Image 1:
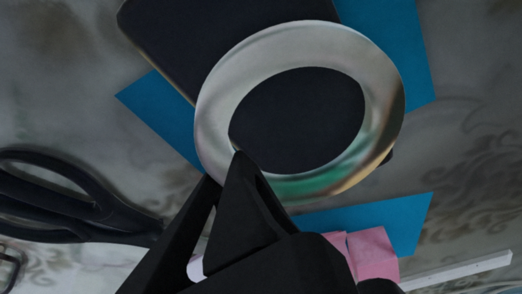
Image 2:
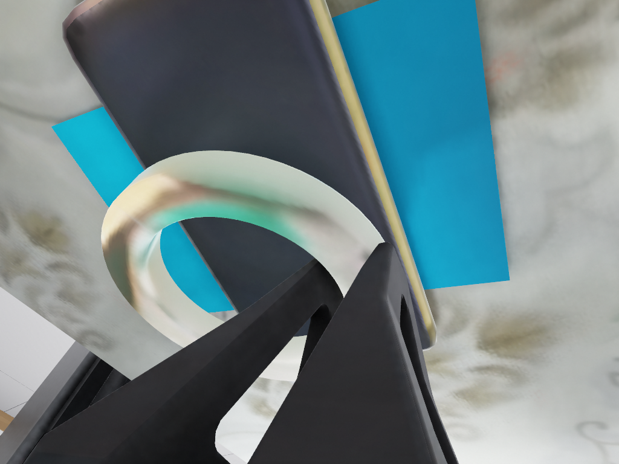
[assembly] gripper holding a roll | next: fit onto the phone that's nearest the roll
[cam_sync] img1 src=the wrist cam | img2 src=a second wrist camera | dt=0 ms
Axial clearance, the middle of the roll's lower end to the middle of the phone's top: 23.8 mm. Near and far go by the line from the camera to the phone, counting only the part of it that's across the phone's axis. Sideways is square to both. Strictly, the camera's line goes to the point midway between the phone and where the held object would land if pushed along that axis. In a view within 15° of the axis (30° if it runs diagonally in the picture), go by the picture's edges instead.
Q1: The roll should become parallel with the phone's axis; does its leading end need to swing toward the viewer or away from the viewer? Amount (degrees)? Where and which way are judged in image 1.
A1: 3.7° toward
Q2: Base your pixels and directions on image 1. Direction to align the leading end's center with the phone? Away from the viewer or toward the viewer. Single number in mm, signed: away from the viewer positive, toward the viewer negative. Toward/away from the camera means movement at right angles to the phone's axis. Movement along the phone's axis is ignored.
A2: +6.8
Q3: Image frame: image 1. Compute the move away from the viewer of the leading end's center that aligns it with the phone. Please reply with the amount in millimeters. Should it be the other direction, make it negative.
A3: +6.8
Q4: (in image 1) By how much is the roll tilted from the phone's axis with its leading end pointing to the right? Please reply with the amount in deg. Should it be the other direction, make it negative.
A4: -2.5
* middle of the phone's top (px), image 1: [289, 105]
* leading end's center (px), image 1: [296, 123]
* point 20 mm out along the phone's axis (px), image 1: [295, 129]
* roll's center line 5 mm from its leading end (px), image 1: [299, 129]
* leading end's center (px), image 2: [253, 276]
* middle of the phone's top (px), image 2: [273, 217]
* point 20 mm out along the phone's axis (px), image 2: [256, 253]
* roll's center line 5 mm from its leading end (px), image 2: [247, 288]
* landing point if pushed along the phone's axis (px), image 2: [272, 232]
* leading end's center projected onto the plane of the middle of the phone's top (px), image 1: [288, 94]
